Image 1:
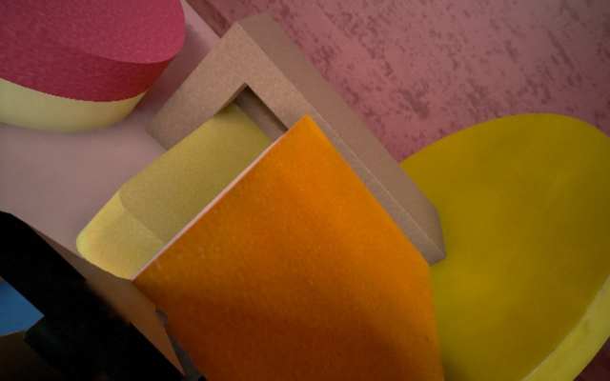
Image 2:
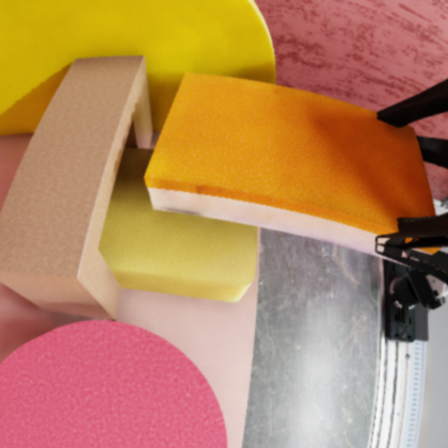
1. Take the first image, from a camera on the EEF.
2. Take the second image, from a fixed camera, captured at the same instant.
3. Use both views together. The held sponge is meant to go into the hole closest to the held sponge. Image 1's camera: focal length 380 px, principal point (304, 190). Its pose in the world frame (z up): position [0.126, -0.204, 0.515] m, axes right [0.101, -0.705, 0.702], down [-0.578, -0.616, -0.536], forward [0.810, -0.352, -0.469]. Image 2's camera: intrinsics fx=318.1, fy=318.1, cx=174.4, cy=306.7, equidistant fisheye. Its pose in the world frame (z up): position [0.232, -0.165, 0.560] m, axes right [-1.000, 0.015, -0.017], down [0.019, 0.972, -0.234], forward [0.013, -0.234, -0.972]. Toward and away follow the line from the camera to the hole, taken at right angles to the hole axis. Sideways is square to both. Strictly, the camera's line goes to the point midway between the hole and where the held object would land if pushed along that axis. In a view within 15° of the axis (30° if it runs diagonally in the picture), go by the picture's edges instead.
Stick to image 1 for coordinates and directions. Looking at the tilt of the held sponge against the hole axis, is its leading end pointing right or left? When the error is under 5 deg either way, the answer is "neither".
neither
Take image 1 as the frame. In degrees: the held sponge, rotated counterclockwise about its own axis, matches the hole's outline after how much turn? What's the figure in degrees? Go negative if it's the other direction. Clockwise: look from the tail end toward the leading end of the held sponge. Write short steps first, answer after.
Across its leading end, its midline runs from (284, 132) to (405, 276)
Matched to the hole, that would run from (283, 133) to (406, 275)
So it's rolled about 1° clockwise
So: 1
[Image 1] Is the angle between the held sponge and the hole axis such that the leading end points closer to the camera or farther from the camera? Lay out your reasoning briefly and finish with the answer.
If it were straight, the held sponge would be seen about 32° from end-on
It's seen about 26° from end-on
Its tail end leans 32 - 26 = 6° closer to the camera, so its leading end points farther from the camera
So: farther
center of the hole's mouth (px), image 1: (289, 165)
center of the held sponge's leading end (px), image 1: (347, 207)
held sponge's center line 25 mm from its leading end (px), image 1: (337, 242)
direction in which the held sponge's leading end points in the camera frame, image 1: [0.22, -0.39, 0.90]
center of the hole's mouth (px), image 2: (120, 188)
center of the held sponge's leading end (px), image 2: (169, 132)
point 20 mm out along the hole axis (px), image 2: (165, 191)
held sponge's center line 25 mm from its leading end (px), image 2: (227, 139)
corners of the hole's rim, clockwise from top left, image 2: (132, 117), (137, 147), (110, 270), (97, 249)
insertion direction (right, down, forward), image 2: [-0.99, -0.11, 0.04]
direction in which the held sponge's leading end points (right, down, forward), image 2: [-0.97, -0.20, 0.12]
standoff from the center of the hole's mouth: 19.6 mm
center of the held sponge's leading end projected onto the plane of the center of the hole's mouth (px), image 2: (125, 130)
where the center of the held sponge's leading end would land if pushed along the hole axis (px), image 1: (352, 181)
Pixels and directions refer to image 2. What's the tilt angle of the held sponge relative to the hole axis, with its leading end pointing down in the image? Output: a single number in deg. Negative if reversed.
-2
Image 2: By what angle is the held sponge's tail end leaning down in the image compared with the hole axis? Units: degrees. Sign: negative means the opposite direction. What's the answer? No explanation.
2
